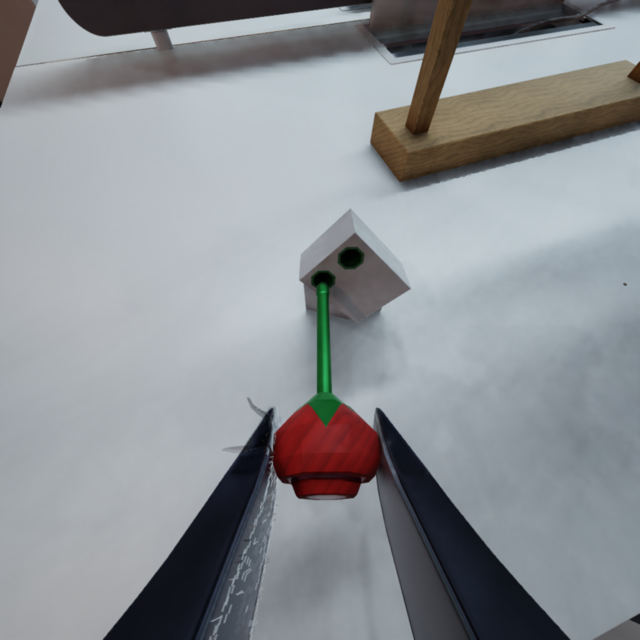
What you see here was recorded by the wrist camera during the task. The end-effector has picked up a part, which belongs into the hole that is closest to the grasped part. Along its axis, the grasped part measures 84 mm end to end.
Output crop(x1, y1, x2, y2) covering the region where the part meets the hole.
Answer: crop(270, 230, 370, 330)
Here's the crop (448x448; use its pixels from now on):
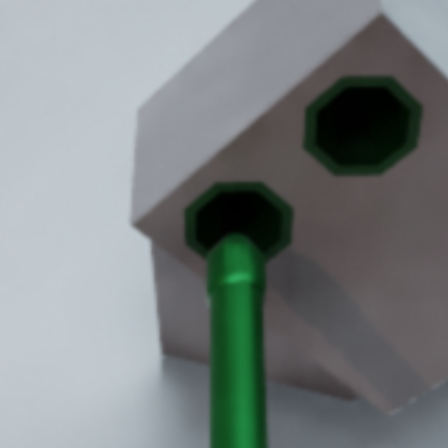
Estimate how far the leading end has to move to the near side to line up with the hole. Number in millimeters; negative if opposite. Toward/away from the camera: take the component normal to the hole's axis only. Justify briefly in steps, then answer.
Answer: Leading end at (235, 240), hole at (238, 226)
Gap along the axis ≈ 4.5 mm
Pushed straight in, it lands at (234, 214)
Its miss has a component of 12.2 px to the near side
Scale that way ≈ 7.34 px/mm
Offset = 12.2 / 7.34 = 1.7 mm
=> -1.7
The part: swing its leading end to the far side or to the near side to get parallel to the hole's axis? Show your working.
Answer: If it were straight, the part would be seen about 39° from end-on
It's seen about 44° from end-on
Its back end leans 44 - 39 = 5° to the far side, so its leading end points to the near side
=> Far side
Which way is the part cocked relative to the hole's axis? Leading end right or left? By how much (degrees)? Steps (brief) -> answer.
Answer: Leading end at (235, 240)
20 mm back along its center line: (237, 387)
If it were straight, that would be at (239, 376)
The difference has a component of 1.7 px left
At about 10.6 px/mm, that's 1.7 / 10.6 = 0.2 mm
Its back end leans asin(0.2 / 20) = 1° that way, so its leading end points right
=> 1 deg right
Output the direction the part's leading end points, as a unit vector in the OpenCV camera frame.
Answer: [-0.01, -0.78, 0.62]
